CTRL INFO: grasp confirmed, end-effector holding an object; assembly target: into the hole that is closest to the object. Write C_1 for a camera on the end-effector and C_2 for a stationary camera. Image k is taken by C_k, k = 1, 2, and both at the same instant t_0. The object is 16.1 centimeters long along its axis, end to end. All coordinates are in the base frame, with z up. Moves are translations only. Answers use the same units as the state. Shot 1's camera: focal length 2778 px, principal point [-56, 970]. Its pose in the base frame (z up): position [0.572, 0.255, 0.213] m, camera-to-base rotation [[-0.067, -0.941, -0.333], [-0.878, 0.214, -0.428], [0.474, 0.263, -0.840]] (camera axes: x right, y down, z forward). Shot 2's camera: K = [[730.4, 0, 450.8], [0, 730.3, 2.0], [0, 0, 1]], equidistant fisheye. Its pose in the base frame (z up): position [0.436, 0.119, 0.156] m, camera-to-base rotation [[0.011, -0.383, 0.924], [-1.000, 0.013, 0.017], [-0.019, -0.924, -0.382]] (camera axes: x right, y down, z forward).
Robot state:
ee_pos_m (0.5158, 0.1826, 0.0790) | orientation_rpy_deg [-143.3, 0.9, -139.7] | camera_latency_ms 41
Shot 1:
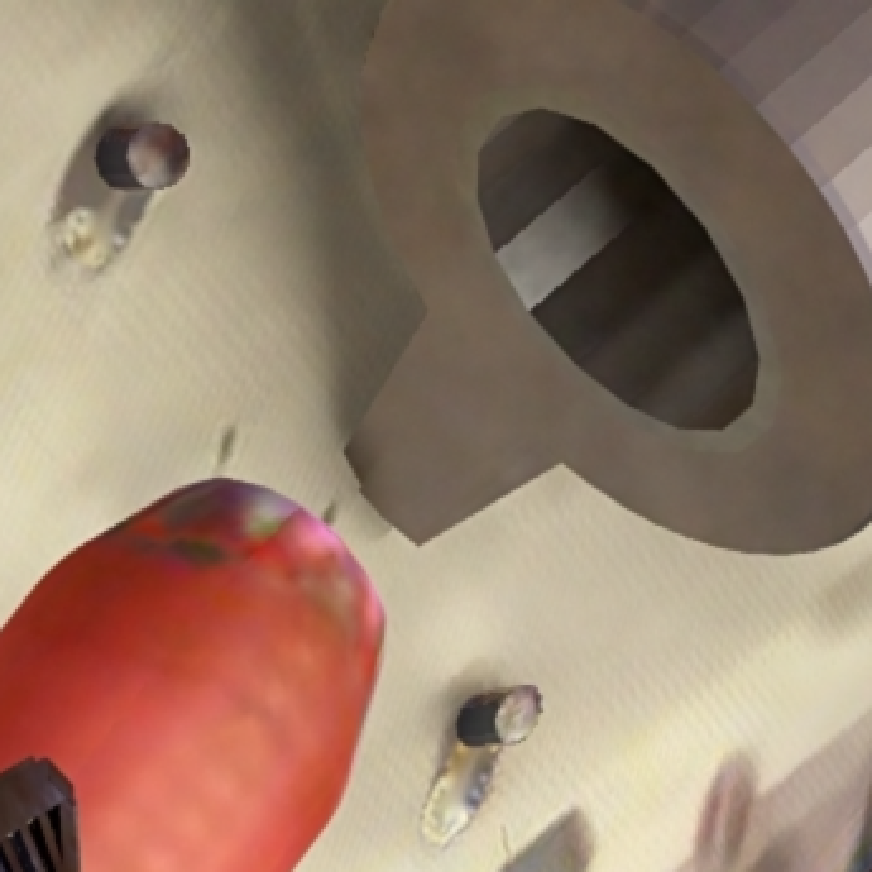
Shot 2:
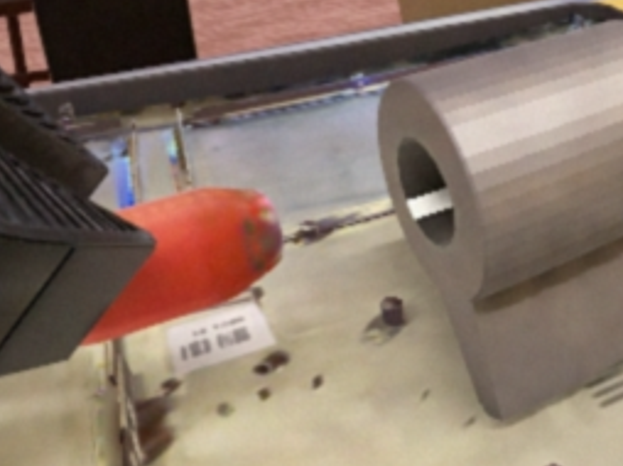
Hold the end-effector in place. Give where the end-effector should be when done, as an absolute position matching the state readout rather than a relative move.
(0.5158, 0.1826, 0.0790)

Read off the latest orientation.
[-143.3, 0.9, -139.7]
